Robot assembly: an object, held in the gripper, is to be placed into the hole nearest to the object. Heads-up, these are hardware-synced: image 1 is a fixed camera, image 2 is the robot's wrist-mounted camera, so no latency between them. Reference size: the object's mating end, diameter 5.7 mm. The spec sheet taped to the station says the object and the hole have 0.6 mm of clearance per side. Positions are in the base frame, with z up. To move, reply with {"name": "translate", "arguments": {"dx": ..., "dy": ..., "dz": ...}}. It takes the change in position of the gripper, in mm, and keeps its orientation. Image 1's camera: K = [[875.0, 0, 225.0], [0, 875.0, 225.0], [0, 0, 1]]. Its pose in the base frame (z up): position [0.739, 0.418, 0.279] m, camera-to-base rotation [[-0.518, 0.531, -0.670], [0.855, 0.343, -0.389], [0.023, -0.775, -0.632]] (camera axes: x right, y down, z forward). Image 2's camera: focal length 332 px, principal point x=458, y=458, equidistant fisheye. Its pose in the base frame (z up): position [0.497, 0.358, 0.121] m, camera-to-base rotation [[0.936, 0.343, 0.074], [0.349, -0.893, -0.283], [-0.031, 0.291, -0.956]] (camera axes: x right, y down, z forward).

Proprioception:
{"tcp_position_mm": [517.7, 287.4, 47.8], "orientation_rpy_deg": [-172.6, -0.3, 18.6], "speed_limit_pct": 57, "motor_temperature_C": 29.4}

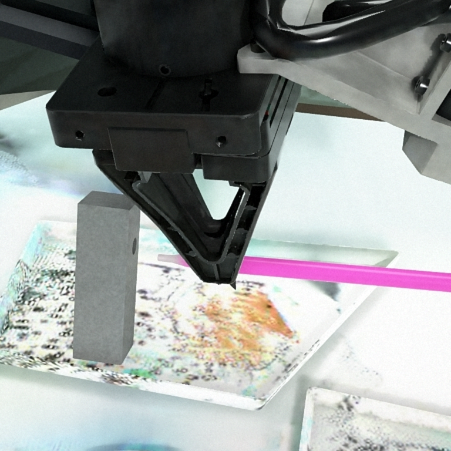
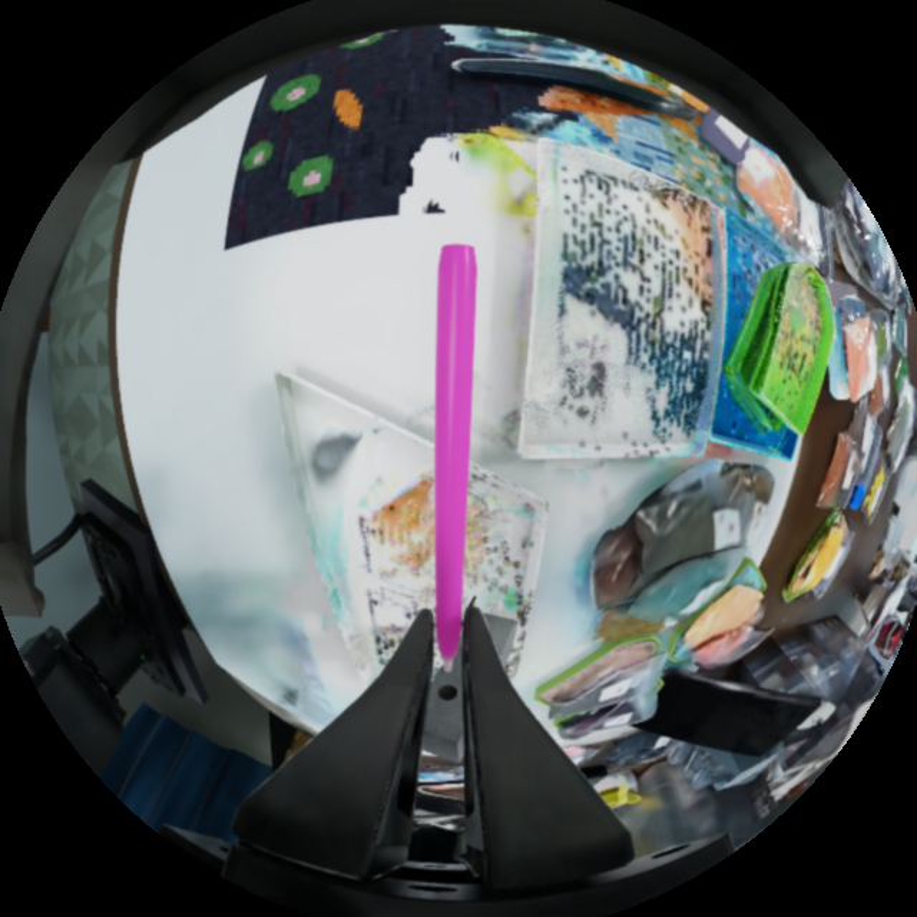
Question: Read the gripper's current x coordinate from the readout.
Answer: 517.7 mm
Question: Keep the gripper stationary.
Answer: {"name": "translate", "arguments": {"dx": 0.0, "dy": 0.0, "dz": 0.0}}
